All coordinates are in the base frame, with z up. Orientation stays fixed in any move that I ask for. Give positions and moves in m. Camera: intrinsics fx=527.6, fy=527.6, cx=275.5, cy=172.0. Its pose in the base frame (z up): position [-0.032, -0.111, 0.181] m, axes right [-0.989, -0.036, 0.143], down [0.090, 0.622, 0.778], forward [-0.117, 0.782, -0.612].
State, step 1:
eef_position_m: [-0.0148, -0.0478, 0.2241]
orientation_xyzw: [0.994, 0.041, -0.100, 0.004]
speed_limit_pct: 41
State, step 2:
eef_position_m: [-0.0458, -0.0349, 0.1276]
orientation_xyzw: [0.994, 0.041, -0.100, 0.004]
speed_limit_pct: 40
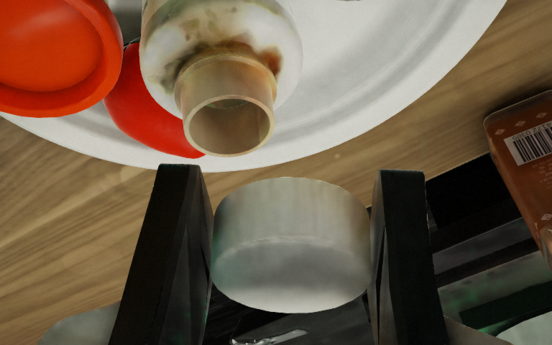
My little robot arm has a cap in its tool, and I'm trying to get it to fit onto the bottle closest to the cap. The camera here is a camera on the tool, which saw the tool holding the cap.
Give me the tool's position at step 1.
[-0.0148, -0.0478, 0.2241]
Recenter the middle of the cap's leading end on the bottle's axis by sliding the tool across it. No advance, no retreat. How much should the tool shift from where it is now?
[0.0081, 0.0128, 0.0000]
